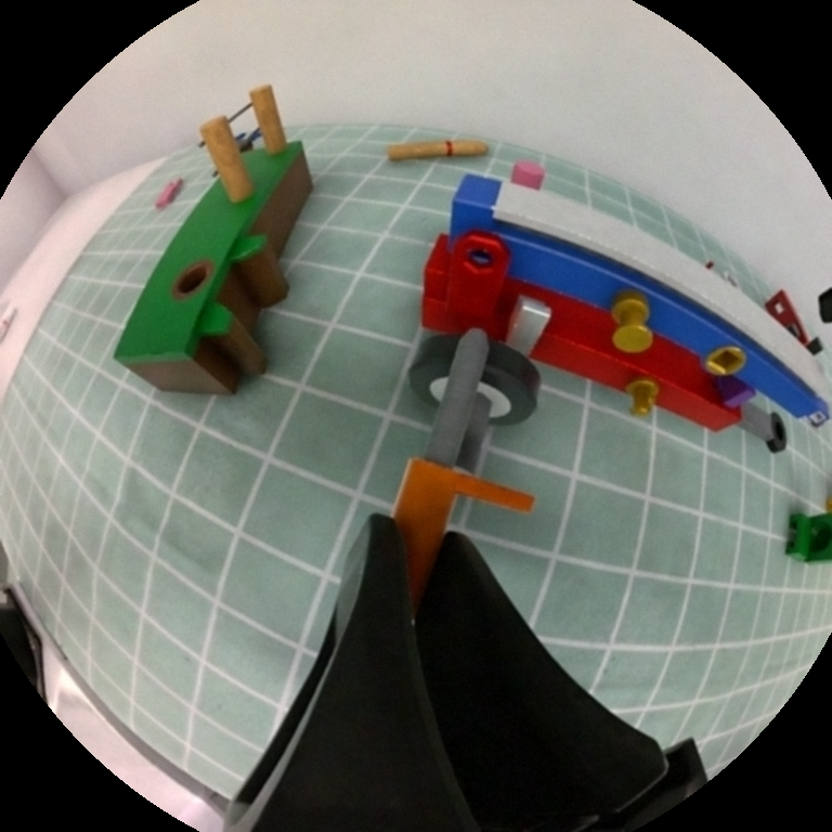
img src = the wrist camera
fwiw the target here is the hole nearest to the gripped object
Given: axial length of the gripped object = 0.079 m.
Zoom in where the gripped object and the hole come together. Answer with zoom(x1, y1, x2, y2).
zoom(300, 210, 590, 500)
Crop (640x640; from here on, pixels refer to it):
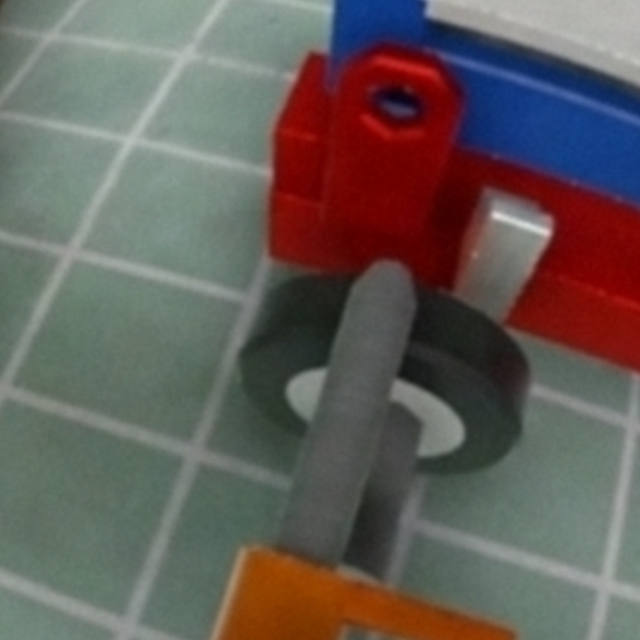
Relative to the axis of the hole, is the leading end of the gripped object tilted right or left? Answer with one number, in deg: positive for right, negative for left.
0.5
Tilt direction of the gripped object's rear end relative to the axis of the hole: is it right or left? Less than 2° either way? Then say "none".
none
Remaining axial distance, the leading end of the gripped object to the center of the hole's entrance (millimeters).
29.7 mm
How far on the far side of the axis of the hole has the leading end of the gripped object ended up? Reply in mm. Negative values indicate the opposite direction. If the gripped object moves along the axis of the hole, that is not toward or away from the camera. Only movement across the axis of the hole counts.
-1.8
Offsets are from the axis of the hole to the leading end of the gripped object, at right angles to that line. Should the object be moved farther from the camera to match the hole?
Yes
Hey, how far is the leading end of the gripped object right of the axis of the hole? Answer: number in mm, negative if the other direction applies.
5.4
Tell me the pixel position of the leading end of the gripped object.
x=392, y=268
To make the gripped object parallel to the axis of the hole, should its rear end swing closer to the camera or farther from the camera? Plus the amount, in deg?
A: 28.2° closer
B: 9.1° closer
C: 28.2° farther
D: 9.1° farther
B
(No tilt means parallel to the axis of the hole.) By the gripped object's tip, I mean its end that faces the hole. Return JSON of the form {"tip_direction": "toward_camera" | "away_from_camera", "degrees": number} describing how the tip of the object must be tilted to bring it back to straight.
{"tip_direction": "away_from_camera", "degrees": 9.1}
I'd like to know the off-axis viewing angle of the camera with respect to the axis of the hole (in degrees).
42.3
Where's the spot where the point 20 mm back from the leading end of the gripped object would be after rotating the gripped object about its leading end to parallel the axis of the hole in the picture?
x=352, y=411
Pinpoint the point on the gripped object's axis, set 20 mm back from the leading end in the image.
x=347, y=419
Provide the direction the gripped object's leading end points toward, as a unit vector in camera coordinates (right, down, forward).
[0.31, -0.94, 0.16]
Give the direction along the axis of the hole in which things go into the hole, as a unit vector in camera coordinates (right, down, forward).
[0.30, -0.90, 0.31]
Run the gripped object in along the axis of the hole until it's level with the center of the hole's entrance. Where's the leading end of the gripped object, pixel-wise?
x=432, y=114
